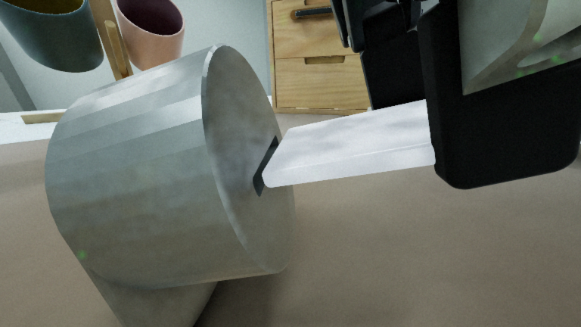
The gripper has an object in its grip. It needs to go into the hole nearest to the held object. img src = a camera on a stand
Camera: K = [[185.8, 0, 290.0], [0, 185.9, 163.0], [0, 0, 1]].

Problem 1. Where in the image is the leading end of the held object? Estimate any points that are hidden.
(279, 150)

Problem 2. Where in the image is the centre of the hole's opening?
(269, 157)

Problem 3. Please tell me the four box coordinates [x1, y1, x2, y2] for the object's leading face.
[258, 128, 290, 190]

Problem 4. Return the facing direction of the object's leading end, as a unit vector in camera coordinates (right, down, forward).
[-0.96, 0.16, 0.23]

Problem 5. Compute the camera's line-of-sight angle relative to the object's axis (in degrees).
74°

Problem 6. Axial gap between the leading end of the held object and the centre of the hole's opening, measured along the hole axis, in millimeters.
4.8 mm

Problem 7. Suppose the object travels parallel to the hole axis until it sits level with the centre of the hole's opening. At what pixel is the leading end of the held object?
(268, 153)

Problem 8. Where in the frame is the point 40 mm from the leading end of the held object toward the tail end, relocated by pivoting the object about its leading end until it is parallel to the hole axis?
(378, 126)

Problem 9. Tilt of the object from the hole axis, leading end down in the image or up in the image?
Up

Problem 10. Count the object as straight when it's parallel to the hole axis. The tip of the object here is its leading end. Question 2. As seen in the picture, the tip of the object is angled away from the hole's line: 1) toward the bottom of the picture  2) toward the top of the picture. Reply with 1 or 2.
2

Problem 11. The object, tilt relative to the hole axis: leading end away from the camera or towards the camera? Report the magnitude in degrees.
Away, 4°

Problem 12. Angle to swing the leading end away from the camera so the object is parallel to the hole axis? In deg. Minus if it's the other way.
-4

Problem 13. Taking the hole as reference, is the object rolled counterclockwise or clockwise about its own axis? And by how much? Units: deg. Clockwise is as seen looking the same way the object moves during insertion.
0°
